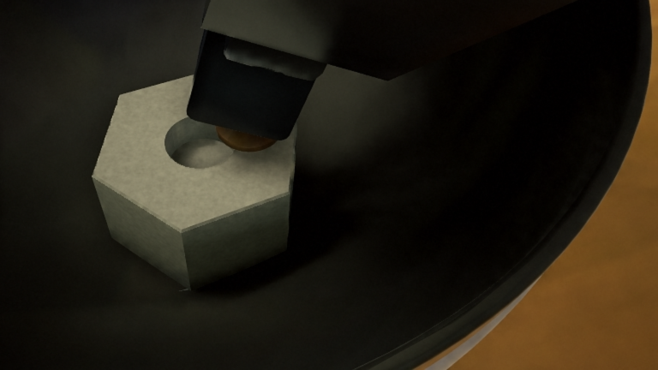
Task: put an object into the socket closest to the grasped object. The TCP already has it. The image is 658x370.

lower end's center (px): (249, 127)
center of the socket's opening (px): (200, 140)
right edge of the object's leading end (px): (282, 126)
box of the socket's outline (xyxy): [164, 115, 236, 168]
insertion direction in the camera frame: [-0.09, 0.61, 0.79]
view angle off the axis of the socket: 41°
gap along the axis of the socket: 1.9 mm
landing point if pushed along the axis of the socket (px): (249, 133)
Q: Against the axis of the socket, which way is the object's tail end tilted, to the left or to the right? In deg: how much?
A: 0°
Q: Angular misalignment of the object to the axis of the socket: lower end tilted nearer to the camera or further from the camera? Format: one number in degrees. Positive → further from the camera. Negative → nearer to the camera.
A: 0
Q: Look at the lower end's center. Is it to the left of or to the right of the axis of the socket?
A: right
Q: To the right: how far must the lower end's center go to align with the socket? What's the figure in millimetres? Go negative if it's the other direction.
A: -11.0
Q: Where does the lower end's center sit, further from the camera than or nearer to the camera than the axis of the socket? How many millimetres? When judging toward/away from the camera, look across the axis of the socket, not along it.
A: further, 1.7 mm
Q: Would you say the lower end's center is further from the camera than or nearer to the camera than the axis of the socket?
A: further
